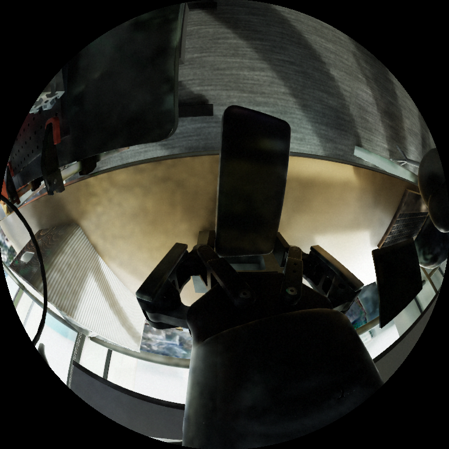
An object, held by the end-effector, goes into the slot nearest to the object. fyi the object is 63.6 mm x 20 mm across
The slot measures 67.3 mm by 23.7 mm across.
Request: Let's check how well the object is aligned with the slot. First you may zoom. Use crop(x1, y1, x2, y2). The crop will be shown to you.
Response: crop(140, 30, 420, 310)
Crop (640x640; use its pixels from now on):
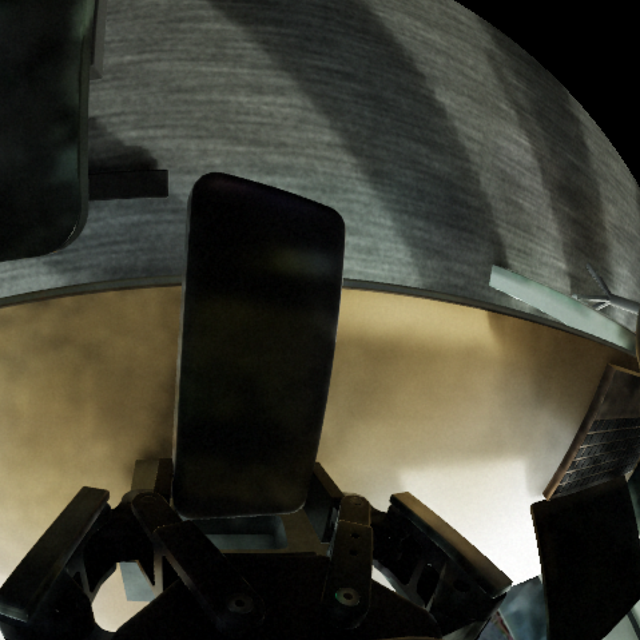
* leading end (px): [236, 506]
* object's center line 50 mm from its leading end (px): [249, 409]
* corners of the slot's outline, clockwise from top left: [160, 513], [281, 514], [289, 548], [158, 548]
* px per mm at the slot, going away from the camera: 1.5
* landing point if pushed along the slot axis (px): [231, 533]
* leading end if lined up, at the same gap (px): [228, 504]
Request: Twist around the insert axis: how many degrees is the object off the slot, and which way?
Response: 5°, counterclockwise
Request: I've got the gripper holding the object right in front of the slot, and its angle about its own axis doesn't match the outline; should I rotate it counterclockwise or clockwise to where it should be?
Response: Rotate it 5° clockwise.
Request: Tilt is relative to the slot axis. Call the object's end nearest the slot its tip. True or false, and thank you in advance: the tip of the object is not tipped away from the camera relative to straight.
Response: True
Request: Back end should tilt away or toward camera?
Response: toward
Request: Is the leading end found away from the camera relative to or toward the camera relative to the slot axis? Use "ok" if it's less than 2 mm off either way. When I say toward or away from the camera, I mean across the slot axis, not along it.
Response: ok
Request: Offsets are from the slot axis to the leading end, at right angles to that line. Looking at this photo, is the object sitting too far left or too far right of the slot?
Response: It's sitting too far right.
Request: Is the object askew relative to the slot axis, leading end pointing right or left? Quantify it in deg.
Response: right, 3°
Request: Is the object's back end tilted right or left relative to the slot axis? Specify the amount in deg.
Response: left, 3°
